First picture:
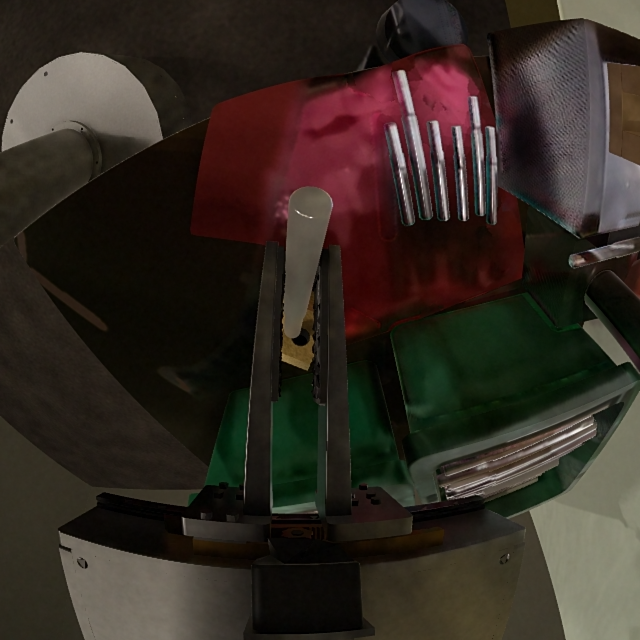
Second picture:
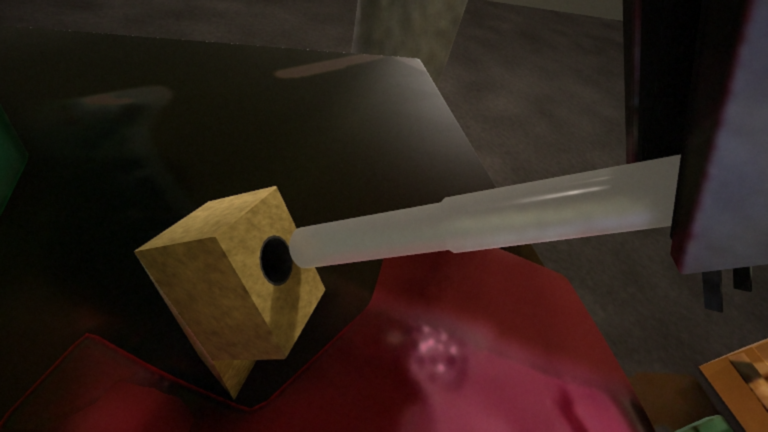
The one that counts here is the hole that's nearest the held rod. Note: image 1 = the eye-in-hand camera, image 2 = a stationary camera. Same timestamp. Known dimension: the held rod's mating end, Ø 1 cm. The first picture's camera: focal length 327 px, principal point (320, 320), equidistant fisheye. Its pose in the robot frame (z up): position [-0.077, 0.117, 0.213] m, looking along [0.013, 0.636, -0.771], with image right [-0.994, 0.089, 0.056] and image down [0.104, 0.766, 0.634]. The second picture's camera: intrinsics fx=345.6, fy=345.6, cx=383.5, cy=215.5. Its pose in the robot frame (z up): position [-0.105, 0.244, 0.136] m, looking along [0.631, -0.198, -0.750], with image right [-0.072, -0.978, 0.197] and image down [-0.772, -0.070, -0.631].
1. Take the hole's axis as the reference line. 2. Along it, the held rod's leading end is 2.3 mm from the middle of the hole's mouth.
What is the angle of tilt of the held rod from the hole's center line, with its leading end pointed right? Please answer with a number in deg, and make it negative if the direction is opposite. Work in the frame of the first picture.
0
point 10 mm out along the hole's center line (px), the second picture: (314, 255)
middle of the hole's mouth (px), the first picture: (300, 337)
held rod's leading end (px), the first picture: (292, 330)
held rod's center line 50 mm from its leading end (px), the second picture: (515, 215)
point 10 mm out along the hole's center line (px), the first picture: (301, 332)

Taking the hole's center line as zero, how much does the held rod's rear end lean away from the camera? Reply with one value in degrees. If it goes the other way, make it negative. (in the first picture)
0
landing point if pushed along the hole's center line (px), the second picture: (291, 249)
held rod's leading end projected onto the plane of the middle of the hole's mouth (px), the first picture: (292, 331)

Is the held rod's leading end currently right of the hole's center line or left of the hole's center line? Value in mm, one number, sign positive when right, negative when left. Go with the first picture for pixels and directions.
-5.7

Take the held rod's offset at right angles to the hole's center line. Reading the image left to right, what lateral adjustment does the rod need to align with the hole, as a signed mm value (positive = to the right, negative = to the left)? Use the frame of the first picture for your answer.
+5.7 mm
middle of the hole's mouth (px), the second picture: (277, 260)
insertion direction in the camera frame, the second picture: [-0.93, 0.16, 0.34]
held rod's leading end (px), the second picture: (299, 248)
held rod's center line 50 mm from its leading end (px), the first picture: (296, 301)

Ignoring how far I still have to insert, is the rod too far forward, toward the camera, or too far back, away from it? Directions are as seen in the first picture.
It's too far back.

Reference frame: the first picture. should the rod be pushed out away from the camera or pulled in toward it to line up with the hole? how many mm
pulled in toward the camera, 2.4 mm

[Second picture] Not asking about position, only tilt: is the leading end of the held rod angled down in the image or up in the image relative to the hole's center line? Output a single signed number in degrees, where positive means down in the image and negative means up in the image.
0
